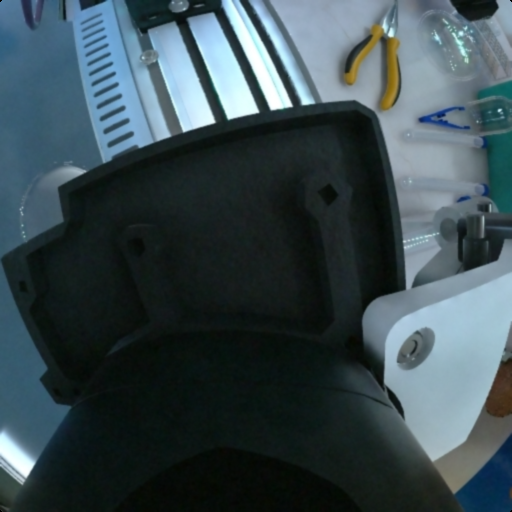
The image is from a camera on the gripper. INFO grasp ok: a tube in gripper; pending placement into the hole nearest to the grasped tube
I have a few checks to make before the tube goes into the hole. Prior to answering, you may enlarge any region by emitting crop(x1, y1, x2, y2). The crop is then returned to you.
crop(400, 180, 500, 280)
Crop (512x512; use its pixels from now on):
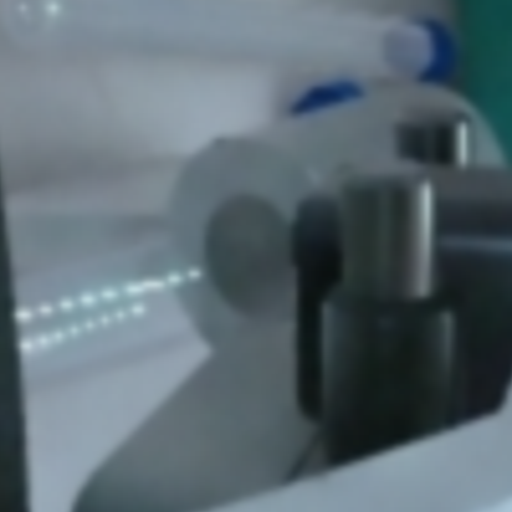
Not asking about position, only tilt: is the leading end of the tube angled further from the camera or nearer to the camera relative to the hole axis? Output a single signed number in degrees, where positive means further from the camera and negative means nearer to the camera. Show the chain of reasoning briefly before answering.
If it were straight, the tube would be seen about 40° from end-on
It's seen about 53° from end-on
Its rear end leans 53 - 40 = 13° further from the camera, so its leading end points nearer to the camera
Answer: -13
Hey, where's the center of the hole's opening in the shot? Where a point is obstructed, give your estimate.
(251, 257)
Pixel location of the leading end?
(169, 289)
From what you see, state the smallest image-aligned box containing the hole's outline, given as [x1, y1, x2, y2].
[204, 193, 300, 319]
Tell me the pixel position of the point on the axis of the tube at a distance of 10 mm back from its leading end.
(104, 308)
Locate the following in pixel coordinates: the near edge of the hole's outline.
(296, 238)
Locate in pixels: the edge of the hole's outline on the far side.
(209, 274)
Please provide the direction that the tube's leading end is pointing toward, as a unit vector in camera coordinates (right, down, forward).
[0.97, -0.23, -0.07]
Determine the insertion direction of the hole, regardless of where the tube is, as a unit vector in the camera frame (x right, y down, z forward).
[0.95, -0.26, 0.16]
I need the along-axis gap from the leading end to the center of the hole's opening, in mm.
19.8
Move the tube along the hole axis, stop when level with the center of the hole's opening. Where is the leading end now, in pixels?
(257, 254)
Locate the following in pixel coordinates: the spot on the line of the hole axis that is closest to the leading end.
(163, 292)
